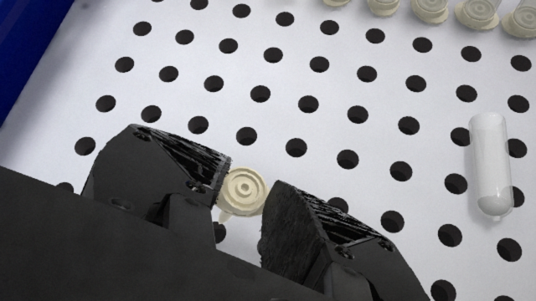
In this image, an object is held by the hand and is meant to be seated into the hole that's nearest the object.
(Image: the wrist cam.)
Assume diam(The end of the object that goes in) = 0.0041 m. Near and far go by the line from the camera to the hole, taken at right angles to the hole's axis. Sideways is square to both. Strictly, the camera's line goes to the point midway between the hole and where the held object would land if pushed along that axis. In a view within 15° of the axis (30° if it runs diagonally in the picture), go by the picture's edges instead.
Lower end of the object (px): (218, 224)
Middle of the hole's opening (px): (214, 232)
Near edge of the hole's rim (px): (219, 243)
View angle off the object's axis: 24 deg
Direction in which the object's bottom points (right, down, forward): [-0.32, 0.46, 0.83]
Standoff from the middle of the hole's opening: 12 mm
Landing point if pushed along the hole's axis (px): (222, 232)
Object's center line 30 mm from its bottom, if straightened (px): (208, 199)
